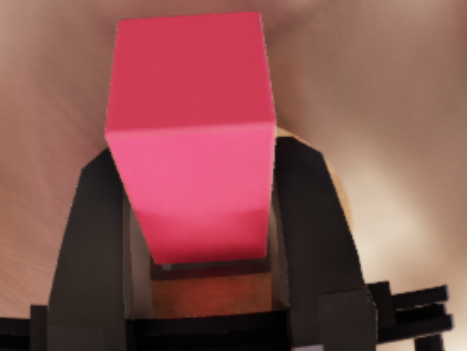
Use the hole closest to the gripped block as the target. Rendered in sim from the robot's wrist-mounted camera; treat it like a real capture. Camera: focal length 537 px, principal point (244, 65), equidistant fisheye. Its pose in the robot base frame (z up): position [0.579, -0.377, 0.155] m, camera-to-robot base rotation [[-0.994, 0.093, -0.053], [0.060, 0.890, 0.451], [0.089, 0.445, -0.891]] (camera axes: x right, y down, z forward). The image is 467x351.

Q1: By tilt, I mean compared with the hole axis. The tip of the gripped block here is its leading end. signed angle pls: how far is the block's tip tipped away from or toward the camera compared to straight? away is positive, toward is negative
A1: +5°
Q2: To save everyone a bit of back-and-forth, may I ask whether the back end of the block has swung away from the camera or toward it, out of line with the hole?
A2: Toward
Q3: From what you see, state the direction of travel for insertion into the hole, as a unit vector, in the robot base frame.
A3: [0.00, 0.96, -0.28]
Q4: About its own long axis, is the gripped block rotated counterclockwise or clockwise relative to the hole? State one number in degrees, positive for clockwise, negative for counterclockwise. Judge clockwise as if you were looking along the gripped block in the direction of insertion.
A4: 1
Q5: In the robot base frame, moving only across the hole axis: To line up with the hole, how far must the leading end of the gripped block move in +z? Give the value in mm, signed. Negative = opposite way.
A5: -0.5
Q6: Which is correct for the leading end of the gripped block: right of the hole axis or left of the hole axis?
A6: Left
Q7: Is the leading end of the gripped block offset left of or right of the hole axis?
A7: Left
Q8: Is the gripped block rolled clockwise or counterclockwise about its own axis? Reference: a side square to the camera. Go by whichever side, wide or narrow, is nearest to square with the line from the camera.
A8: Clockwise
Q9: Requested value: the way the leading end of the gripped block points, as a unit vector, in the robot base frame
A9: [0.02, 0.93, -0.37]
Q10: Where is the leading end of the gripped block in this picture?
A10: (208, 215)
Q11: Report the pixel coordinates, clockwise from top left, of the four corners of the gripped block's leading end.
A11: (155, 174), (256, 168), (266, 259), (155, 266)
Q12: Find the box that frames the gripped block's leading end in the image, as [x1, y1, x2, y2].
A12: [155, 168, 266, 266]
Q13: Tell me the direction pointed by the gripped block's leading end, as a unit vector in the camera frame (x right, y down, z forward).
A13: [0.00, 0.67, 0.75]
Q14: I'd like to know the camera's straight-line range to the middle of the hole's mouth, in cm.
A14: 14.9 cm
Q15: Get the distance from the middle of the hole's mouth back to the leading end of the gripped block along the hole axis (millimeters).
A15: 2.9 mm
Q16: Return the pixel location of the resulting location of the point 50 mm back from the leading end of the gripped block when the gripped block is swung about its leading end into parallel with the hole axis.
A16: (187, 85)
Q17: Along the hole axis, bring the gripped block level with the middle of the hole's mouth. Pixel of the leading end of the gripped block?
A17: (209, 221)
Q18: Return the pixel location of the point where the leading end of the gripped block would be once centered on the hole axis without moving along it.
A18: (215, 213)
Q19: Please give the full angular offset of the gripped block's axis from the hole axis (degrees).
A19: 5°
